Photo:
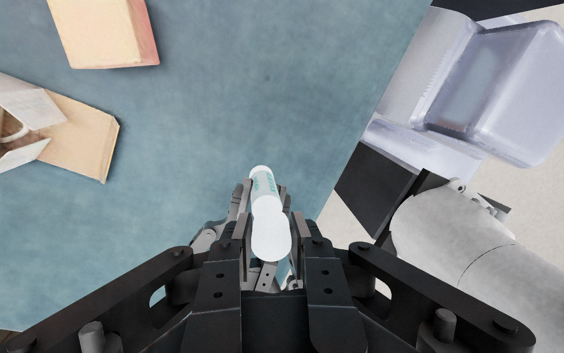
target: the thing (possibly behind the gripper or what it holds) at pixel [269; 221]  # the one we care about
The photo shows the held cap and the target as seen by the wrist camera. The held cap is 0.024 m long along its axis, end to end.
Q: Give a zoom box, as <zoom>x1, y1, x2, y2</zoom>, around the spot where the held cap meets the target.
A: <zoom>220, 180, 320, 280</zoom>
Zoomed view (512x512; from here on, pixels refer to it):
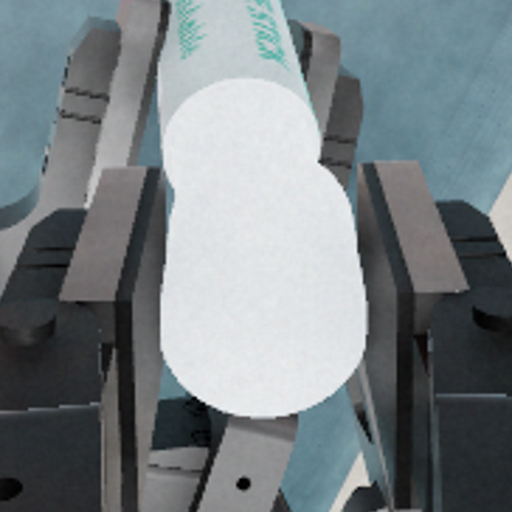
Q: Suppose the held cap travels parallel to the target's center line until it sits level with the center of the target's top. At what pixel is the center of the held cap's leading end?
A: (255, 198)
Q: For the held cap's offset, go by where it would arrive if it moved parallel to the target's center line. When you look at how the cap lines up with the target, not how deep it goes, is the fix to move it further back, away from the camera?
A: Yes
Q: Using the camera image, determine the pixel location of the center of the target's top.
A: (253, 210)
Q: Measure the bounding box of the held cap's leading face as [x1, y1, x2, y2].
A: [169, 145, 353, 311]
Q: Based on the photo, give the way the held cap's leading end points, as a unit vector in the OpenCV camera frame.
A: [-0.05, -0.28, 0.96]
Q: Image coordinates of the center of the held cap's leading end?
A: (261, 230)
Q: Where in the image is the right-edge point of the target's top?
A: (327, 195)
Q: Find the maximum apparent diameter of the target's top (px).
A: 152 px
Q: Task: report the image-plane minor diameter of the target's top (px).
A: 129 px
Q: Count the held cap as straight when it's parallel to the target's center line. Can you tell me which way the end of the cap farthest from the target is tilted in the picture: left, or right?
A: Left
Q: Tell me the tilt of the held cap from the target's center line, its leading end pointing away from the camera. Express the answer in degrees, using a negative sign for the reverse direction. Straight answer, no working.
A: 6
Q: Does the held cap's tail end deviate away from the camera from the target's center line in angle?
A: No
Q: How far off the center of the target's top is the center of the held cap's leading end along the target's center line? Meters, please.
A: 0.0077 m
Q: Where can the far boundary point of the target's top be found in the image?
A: (264, 273)
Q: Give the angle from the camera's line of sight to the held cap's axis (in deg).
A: 27 degrees
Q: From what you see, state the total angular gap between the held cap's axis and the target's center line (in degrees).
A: 8 degrees
